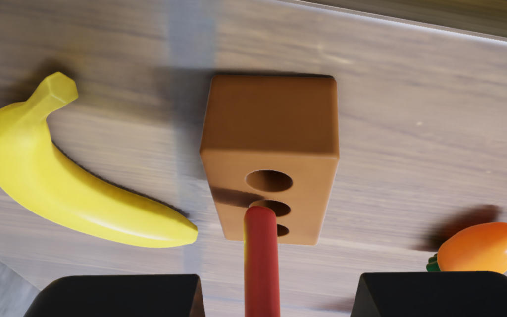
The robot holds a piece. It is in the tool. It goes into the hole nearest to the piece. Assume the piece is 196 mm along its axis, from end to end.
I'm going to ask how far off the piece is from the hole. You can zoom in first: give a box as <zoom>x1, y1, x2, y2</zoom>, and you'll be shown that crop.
<zoom>190, 147, 360, 317</zoom>
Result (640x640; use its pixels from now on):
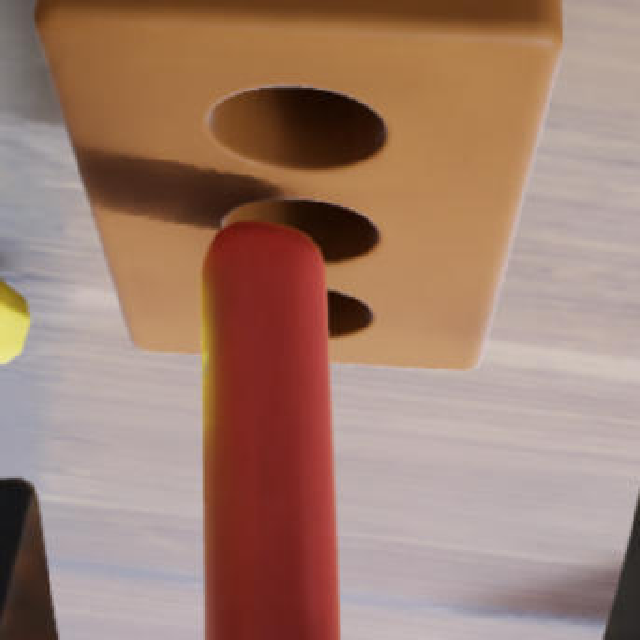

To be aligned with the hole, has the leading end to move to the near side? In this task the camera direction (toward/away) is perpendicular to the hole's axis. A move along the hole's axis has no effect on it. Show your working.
Leading end at (261,237), hole at (299,233)
Gap along the axis ≈ 4.2 mm
Pushed straight in, it lands at (264,206)
Its miss has a component of 23.4 px to the near side
Scale that way ≈ 3.37 px/mm
Offset = 23.4 / 3.37 = 6.9 mm
Answer: no

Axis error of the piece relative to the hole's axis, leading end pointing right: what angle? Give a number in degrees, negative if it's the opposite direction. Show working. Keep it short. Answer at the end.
Leading end at (261,237)
30 mm back along its center line: (247,465)
If it were straight, that would be at (242,482)
The difference has a component of 4.3 px right
At about 9.02 px/mm, that's 4.3 / 9.02 = 0.5 mm
Its rear end leans asin(0.5 / 30) = 1° that way, so its leading end points left
Answer: -1

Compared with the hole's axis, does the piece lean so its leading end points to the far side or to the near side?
far side

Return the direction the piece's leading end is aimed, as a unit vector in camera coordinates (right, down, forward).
[0.06, -0.75, 0.66]

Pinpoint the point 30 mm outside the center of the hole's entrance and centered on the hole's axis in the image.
(284,466)
